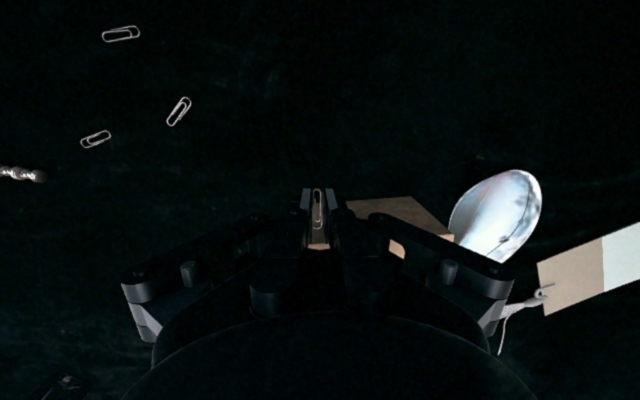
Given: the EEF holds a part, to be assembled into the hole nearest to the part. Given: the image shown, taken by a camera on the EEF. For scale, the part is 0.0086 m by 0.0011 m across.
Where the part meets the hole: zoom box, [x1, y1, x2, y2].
[250, 150, 350, 250]
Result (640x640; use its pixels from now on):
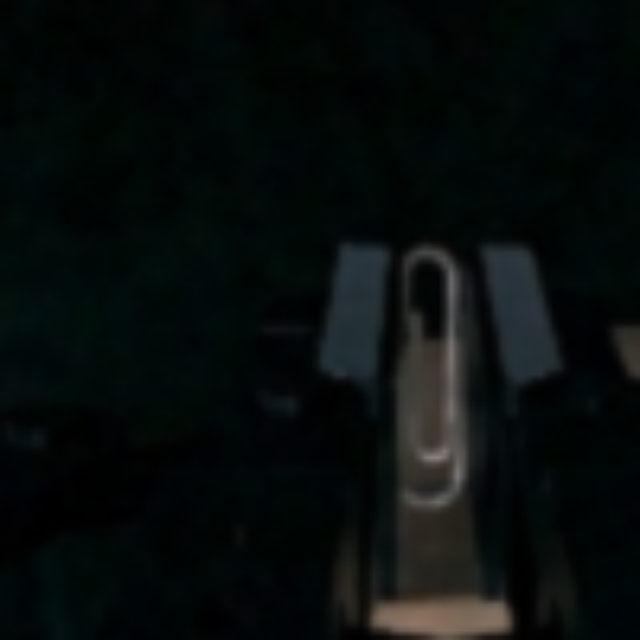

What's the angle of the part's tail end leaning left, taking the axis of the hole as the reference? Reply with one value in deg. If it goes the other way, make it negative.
-7

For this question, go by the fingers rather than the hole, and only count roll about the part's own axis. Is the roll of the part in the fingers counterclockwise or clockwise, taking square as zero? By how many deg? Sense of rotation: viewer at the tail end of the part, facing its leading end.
Hard to tell from this view: somewhere between 16° clockwise and 23° counterclockwise. I'd look again from closer, or from another side.

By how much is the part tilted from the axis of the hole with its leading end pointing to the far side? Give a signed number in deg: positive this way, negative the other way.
-10

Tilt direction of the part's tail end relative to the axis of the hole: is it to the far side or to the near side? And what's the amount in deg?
Far side, 10°

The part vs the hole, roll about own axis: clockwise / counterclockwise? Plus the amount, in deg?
Hard to tell from this view: somewhere between 20° clockwise and 19° counterclockwise. A closer look or another angle would help.

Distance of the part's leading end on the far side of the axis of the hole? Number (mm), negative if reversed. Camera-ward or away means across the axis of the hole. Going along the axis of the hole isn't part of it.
-7.3

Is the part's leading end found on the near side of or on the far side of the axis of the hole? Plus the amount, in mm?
Near side, 7.3 mm
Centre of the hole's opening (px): x=432, y=489
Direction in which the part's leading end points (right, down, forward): [-0.03, 0.98, 0.17]
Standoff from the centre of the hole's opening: 1.4 mm
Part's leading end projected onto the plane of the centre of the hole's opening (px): x=427, y=519
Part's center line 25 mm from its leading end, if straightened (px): x=406, y=295
